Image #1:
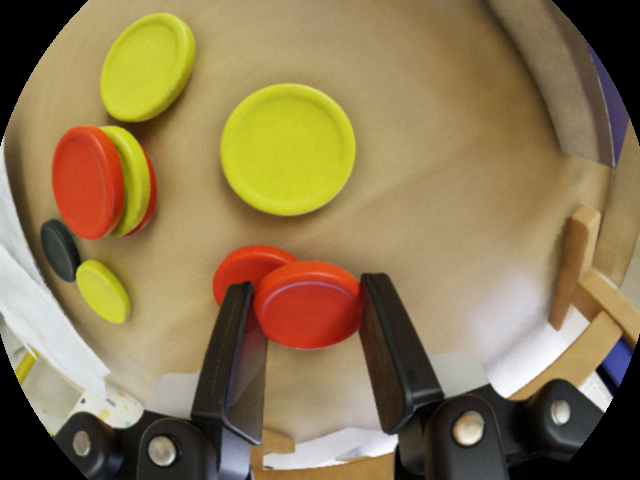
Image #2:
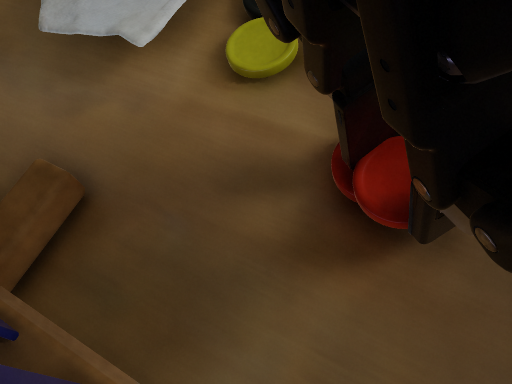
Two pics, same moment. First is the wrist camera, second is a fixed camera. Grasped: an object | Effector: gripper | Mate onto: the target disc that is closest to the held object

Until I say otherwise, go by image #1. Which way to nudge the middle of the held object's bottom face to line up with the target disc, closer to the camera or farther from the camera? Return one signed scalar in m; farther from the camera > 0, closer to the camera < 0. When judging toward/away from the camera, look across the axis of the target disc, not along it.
0.002
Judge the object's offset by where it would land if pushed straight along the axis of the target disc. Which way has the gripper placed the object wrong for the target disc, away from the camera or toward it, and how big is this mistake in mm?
Toward the camera, 2 mm.
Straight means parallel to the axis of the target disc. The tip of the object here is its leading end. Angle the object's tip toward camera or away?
away
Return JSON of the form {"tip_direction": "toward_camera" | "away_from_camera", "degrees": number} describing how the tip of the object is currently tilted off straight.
{"tip_direction": "toward_camera", "degrees": 3}
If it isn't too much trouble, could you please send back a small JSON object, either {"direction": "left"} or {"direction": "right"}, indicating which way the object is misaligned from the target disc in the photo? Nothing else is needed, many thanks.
{"direction": "right"}
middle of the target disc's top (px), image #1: [261, 298]
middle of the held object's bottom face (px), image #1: [309, 304]
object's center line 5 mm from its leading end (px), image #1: [309, 317]
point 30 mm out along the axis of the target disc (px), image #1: [245, 388]
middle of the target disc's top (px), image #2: [376, 159]
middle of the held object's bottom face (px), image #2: [403, 184]
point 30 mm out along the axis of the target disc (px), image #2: [376, 105]
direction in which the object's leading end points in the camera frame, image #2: [0.26, 0.45, 0.86]
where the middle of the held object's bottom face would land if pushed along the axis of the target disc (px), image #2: [402, 189]
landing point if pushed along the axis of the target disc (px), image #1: [308, 297]
